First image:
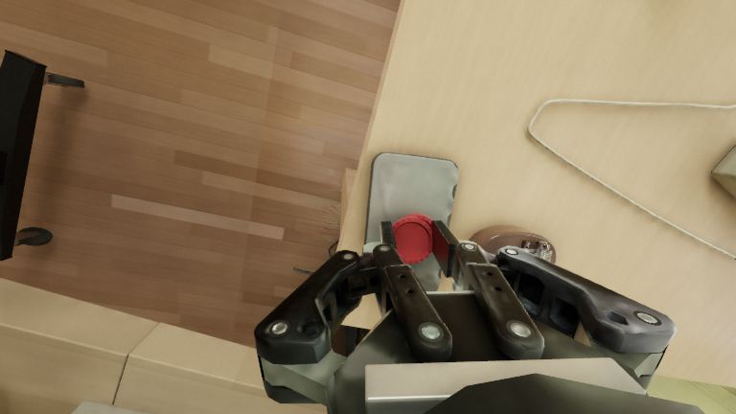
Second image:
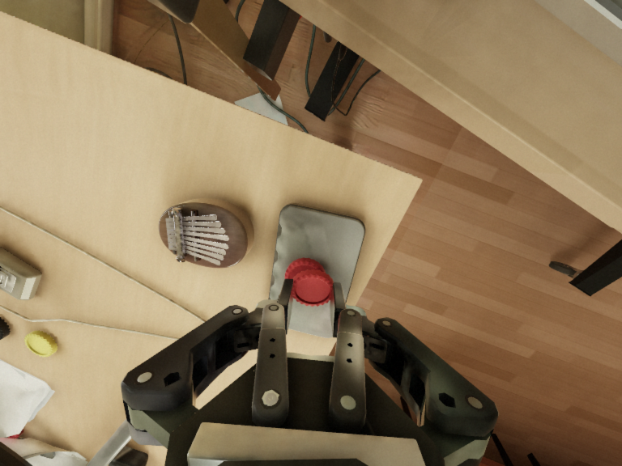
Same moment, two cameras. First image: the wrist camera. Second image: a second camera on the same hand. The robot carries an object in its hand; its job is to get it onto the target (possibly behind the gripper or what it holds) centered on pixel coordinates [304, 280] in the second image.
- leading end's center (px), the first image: (409, 239)
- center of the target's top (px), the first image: (416, 236)
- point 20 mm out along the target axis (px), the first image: (425, 247)
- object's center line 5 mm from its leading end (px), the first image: (411, 240)
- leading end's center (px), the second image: (312, 285)
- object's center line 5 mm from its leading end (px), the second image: (312, 290)
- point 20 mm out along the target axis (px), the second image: (301, 295)
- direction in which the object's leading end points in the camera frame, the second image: [0.04, -0.53, 0.85]
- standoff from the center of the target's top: 5.5 mm
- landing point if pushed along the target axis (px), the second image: (313, 281)
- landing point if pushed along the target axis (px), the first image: (407, 236)

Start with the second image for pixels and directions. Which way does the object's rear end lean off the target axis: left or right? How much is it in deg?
6° right

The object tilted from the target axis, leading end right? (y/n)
no

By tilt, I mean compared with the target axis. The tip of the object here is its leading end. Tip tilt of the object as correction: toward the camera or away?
As correction, the tip should be tilted 11° away from the camera.

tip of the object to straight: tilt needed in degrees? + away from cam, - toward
+11°
